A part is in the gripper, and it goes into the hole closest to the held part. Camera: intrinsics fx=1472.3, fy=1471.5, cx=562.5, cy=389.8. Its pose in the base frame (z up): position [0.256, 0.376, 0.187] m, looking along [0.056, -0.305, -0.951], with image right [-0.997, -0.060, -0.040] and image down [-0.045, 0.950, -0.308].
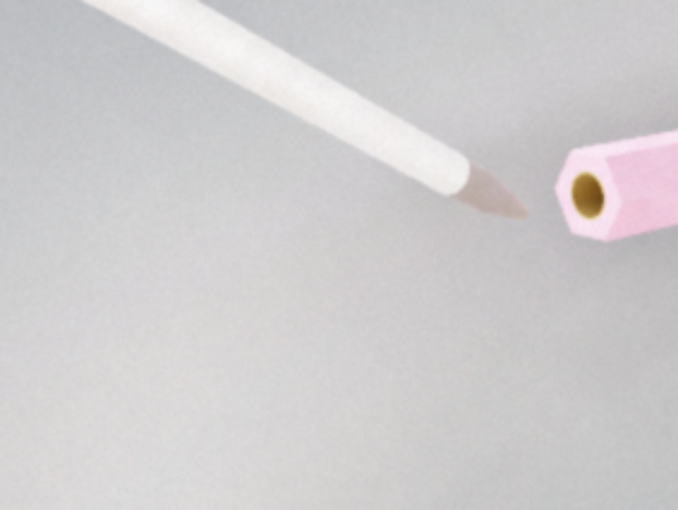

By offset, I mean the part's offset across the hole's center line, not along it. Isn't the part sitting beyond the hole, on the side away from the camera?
No
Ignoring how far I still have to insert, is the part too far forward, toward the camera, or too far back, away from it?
It's too far forward.
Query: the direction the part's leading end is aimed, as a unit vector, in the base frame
[-0.51, -0.07, -0.86]
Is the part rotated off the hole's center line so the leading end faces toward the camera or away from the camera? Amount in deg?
17° away
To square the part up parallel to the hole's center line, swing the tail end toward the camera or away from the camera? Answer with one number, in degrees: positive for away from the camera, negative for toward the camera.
17
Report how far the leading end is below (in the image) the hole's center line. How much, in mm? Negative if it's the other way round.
0.6
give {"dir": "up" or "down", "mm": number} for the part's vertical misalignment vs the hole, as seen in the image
{"dir": "down", "mm": 0.6}
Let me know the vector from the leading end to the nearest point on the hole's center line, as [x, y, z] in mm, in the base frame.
[1.3, -0.8, -0.9]
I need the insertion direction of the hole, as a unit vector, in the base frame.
[-0.68, -0.47, -0.56]
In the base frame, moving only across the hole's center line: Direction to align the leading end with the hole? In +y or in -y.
-y
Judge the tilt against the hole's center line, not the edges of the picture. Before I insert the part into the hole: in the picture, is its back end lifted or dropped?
Lifted
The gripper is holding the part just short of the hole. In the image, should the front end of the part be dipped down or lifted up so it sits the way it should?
up
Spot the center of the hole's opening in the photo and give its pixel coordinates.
(587, 195)
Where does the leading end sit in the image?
(525, 215)
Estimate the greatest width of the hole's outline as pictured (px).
46
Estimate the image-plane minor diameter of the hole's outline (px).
31
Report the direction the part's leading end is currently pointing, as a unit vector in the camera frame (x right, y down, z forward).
[0.55, 0.22, 0.80]
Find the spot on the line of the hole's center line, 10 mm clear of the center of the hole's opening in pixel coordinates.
(524, 209)
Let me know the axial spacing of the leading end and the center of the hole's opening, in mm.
11.5
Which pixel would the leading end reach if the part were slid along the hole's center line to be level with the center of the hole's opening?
(598, 199)
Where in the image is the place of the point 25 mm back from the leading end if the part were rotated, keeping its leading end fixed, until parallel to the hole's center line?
(342, 255)
